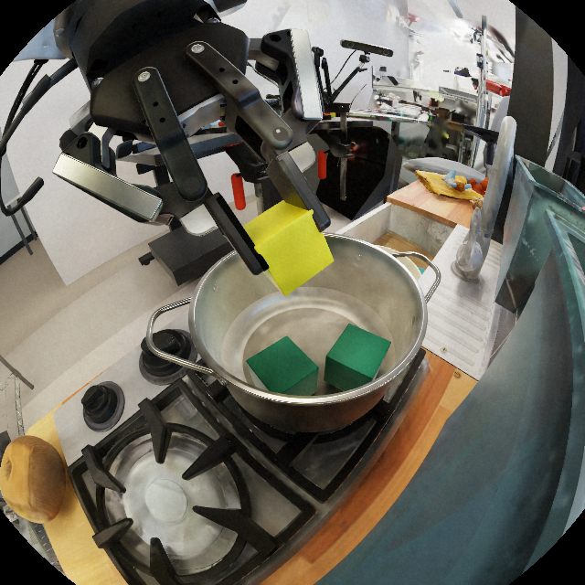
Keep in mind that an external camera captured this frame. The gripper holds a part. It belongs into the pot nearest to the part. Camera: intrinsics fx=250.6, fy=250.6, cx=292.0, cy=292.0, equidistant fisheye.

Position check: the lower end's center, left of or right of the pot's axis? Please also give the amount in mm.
left, 5.6 mm
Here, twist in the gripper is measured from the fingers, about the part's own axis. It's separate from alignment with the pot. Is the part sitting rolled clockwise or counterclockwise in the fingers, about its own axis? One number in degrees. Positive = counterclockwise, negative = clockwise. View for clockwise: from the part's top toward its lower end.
0.9
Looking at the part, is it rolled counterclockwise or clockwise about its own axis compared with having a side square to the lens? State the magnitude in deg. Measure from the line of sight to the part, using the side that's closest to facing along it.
counterclockwise, 13.4°
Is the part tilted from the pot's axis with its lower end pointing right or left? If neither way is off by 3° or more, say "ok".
right
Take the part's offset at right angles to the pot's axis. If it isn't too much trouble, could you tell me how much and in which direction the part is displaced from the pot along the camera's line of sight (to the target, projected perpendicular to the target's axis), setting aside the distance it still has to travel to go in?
3.3 mm away from the camera
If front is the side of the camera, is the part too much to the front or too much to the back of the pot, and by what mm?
Too much to the back, 3.3 mm.
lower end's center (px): (296, 267)
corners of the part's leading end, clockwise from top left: (262, 272), (305, 243), (334, 261), (285, 297)
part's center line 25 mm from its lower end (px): (274, 227)
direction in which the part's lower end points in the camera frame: [0.40, 0.67, 0.62]
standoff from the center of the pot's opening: 12.4 mm
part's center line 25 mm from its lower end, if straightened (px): (294, 223)
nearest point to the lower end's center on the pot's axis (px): (307, 271)
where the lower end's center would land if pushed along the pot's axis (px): (297, 285)
